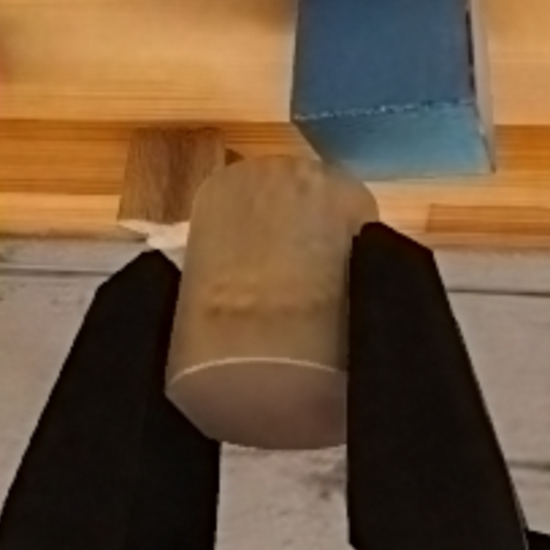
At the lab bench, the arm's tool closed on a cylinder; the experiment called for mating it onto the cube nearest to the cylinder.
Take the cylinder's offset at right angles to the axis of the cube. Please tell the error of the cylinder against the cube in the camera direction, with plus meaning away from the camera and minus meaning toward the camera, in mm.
-2.9 mm
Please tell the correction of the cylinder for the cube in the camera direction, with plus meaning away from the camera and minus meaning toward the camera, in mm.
+2.9 mm
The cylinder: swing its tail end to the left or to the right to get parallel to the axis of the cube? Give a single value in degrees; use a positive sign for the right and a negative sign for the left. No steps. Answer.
-1
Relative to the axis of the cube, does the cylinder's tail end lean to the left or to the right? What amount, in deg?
right, 1 deg
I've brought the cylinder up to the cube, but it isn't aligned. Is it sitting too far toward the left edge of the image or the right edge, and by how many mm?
The left edge, 18.0 mm
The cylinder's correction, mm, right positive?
18.0 mm
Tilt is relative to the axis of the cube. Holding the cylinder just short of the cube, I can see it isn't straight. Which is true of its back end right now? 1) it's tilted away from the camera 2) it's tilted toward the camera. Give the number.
2
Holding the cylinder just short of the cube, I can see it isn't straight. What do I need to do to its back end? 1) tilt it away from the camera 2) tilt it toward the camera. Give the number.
1
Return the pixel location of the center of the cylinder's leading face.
[285, 211]
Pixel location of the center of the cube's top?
[398, 149]
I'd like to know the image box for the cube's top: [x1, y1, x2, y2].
[285, 102, 500, 185]
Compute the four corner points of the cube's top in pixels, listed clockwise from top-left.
[285, 119], [477, 102], [500, 176], [338, 185]
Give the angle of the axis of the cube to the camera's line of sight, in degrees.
68 deg
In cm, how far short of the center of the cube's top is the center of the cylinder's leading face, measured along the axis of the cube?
1.22 cm
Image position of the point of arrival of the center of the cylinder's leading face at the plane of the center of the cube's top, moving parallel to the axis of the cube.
[290, 139]
